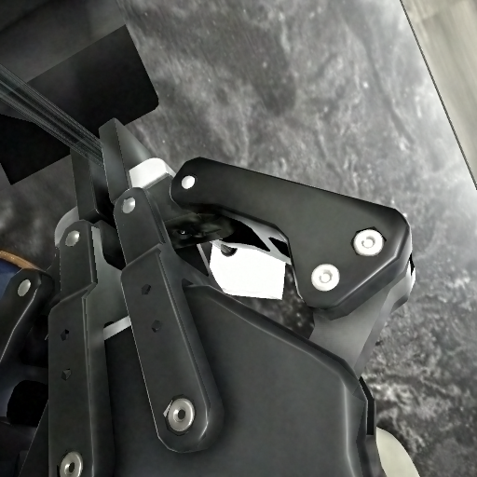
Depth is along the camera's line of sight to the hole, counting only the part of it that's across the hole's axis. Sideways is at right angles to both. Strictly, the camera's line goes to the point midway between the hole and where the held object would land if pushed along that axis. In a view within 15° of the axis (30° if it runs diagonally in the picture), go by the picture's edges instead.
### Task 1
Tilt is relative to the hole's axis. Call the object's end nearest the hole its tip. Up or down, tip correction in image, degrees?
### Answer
Up 3°

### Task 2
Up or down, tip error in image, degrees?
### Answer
Down 3°

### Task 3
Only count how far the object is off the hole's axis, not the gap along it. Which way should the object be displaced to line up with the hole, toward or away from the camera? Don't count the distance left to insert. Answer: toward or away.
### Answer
away

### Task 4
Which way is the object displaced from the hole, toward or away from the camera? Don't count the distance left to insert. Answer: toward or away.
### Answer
toward

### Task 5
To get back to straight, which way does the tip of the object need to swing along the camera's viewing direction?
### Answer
Away from the camera

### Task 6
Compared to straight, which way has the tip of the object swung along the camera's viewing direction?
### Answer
Toward the camera

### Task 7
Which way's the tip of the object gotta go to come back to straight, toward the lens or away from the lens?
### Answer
Away
